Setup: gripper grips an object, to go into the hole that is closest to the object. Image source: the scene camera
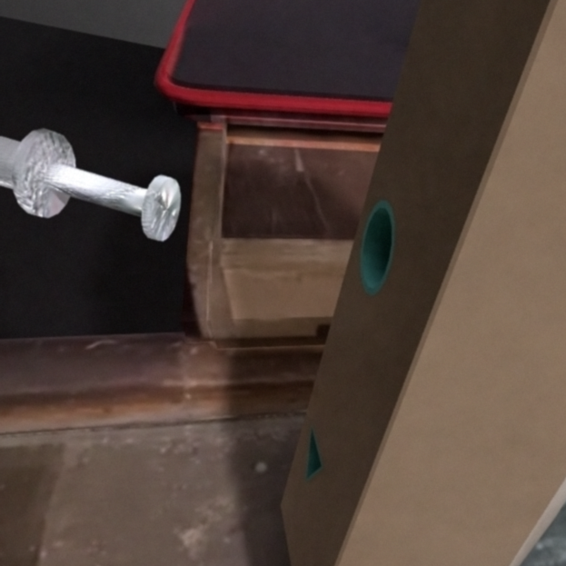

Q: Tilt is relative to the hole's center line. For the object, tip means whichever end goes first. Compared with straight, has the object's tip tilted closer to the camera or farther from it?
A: Closer to the camera.

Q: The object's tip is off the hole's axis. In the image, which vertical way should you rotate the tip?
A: Up

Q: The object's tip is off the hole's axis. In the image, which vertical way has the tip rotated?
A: Down

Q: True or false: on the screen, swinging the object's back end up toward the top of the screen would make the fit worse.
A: True
